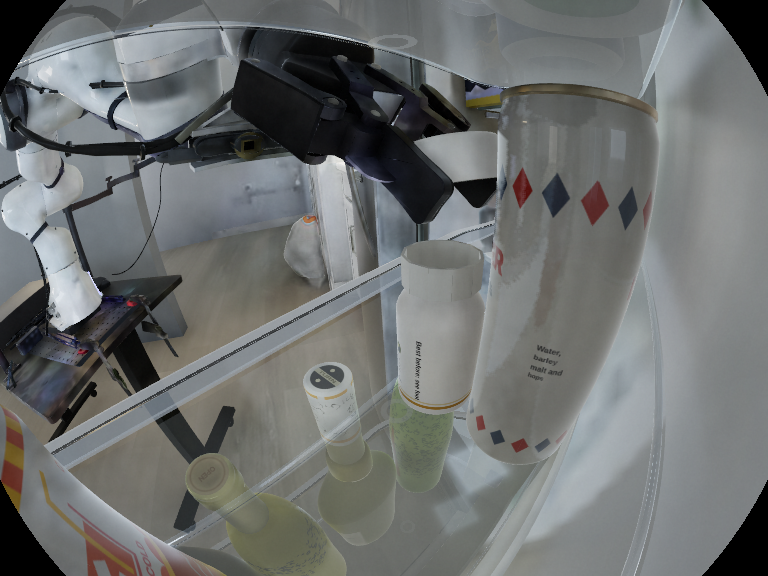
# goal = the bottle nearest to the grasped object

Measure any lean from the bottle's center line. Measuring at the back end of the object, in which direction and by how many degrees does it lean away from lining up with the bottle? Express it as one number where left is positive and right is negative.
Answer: +10°

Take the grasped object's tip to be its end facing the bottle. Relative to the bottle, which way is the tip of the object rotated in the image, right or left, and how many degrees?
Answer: Right, 10 degrees

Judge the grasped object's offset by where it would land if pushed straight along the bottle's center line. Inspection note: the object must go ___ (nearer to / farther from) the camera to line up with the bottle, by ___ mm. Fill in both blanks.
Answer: Nearer to, 6.5 mm

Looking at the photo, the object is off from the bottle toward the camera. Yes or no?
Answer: No

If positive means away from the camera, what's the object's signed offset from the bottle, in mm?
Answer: +6.5 mm

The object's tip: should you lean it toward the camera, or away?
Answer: away

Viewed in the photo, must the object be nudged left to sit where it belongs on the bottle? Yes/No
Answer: Yes

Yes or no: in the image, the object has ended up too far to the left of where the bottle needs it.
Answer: No

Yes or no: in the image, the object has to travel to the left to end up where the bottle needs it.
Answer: Yes
